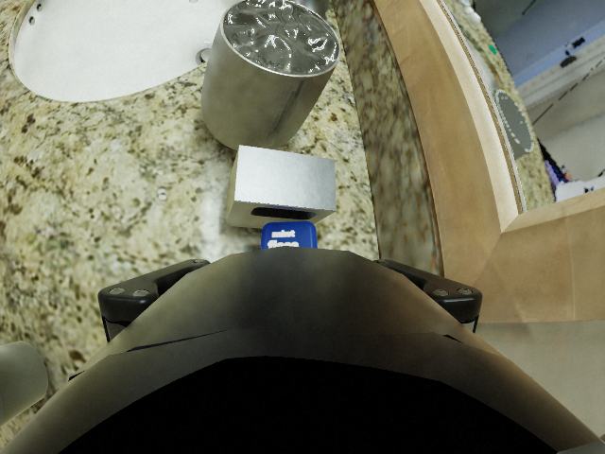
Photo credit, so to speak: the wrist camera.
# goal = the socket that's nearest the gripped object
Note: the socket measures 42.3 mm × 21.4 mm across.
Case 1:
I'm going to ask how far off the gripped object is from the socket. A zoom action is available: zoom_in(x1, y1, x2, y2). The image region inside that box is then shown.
zoom_in(220, 160, 350, 290)
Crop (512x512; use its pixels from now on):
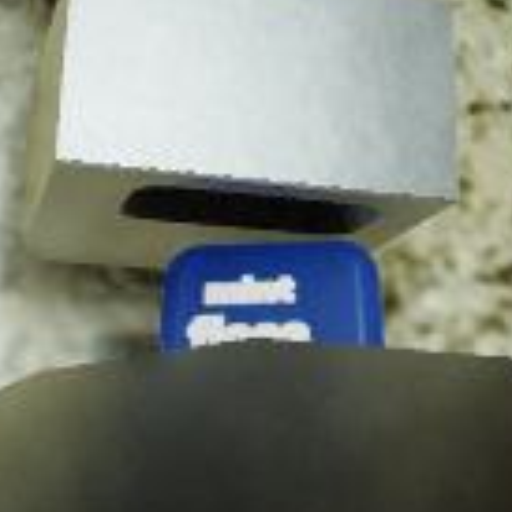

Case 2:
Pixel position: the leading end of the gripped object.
(273, 254)

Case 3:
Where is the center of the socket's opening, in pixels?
(250, 212)

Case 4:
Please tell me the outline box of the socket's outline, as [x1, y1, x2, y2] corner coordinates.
[120, 186, 379, 234]

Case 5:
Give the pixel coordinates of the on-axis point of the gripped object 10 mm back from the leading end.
(272, 307)

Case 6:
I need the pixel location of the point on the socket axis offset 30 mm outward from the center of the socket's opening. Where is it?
(247, 390)

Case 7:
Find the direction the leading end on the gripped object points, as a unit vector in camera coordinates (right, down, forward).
[0.00, -0.89, 0.45]

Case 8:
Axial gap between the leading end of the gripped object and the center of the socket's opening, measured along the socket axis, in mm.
5.7 mm

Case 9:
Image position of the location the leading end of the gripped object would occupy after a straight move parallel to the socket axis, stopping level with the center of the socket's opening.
(274, 222)

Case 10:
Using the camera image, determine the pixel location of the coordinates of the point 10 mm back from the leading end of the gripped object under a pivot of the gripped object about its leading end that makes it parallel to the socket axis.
(273, 311)

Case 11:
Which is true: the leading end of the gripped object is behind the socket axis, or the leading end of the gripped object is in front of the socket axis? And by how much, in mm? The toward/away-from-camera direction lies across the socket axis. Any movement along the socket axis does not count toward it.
Can't tell exactly from this view: somewhere between 2.0 mm in front and 8.0 mm behind. I'd look again from closer, or from another side.

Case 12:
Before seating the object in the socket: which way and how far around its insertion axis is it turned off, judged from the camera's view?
counterclockwise 23.3°

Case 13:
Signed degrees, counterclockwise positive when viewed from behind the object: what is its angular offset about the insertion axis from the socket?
+23.3

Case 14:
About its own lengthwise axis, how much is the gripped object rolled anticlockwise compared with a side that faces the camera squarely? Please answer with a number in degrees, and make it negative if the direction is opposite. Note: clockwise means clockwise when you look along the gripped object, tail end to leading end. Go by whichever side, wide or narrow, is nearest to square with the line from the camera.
6.4

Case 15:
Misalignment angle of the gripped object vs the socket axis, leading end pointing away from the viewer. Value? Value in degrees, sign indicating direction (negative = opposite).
14.2

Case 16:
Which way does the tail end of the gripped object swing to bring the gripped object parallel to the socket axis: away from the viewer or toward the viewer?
Away

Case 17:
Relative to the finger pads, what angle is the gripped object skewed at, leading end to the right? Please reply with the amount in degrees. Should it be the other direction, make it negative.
0.7

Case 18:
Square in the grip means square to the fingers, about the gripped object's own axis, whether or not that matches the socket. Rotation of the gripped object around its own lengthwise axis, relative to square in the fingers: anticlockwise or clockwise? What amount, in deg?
Anticlockwise, 6.6 degrees

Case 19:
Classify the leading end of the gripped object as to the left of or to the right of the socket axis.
Right
